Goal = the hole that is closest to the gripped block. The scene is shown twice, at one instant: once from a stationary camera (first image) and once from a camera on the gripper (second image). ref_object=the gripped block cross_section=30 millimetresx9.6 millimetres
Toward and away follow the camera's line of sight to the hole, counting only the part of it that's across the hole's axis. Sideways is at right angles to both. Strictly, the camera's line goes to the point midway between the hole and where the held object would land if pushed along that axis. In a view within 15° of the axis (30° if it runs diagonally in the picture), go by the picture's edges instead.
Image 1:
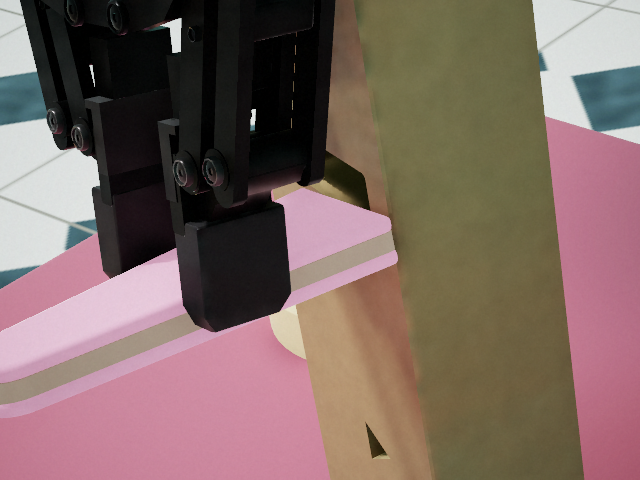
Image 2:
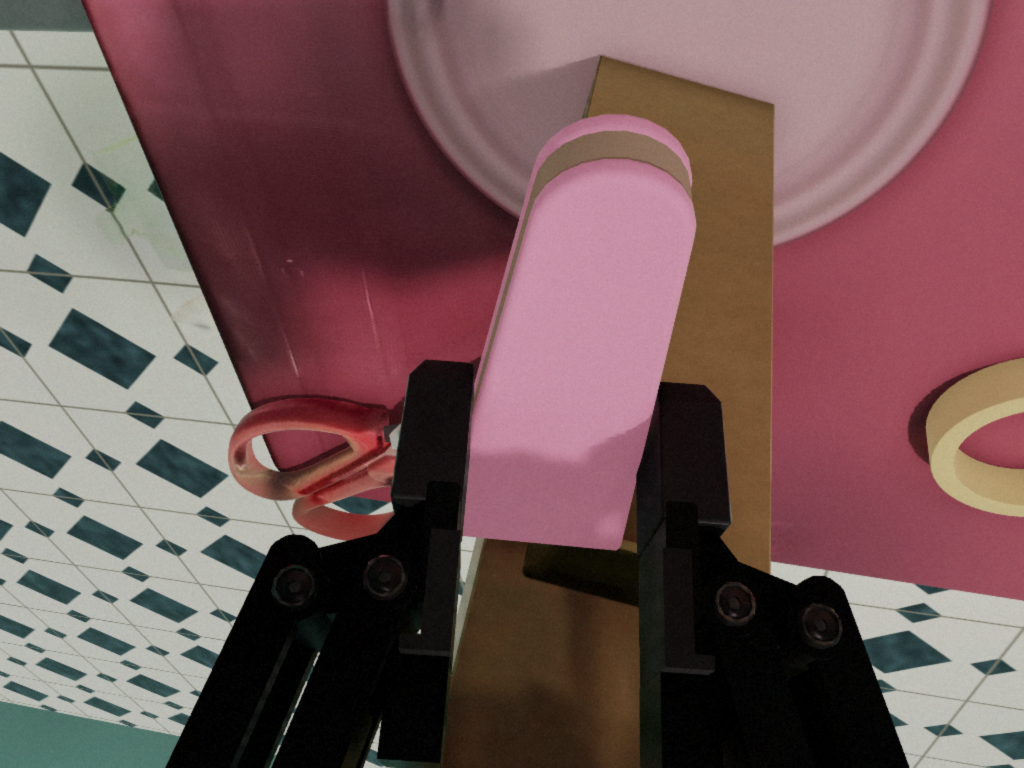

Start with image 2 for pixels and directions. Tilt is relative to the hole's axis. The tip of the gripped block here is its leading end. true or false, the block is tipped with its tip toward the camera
false

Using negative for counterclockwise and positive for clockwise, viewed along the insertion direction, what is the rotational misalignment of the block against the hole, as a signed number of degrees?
-8°

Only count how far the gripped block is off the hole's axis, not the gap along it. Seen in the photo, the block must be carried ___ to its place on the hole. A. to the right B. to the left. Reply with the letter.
A

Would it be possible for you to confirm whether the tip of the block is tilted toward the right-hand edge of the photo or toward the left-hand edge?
It is tilted toward the right-hand edge.

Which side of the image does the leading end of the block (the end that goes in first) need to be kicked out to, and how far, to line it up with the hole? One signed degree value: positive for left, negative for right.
3°
